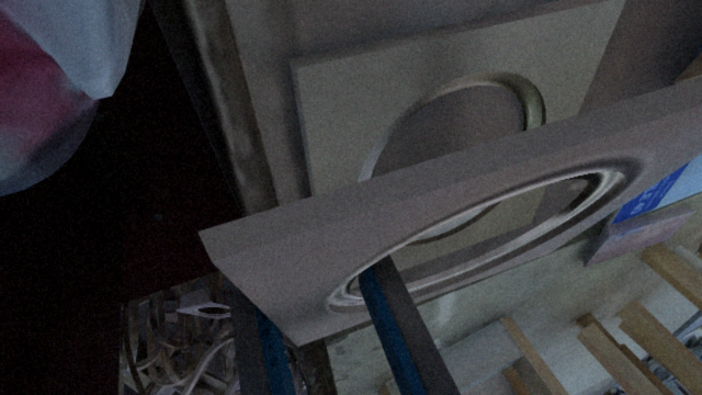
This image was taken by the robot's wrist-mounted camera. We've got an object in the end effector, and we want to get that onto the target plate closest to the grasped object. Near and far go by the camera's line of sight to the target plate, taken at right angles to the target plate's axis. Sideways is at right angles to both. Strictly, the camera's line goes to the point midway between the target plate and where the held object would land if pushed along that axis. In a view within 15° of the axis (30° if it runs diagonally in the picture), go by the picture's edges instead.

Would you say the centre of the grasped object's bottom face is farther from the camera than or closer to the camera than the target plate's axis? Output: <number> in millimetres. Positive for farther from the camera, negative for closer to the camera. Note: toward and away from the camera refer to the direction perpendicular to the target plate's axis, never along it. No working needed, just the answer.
-28.7
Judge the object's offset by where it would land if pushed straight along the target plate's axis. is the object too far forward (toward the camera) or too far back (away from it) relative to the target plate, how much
too far forward, 28.7 mm
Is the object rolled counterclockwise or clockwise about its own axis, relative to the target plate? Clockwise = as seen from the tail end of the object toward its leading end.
Counterclockwise
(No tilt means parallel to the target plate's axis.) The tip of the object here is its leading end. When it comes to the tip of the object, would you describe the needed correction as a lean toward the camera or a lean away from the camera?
Away
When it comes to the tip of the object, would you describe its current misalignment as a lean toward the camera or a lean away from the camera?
Toward
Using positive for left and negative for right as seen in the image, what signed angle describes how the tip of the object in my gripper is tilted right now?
-12°
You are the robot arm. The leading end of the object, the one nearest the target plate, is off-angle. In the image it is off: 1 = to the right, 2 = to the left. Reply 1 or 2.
1
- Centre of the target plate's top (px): (453, 172)
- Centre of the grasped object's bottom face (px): (463, 241)
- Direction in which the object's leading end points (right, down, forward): [-0.34, -0.85, 0.41]
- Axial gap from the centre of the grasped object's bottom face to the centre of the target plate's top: 44.7 mm
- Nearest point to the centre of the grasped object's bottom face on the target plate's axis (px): (520, 247)
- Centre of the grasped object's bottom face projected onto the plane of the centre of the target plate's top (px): (399, 158)
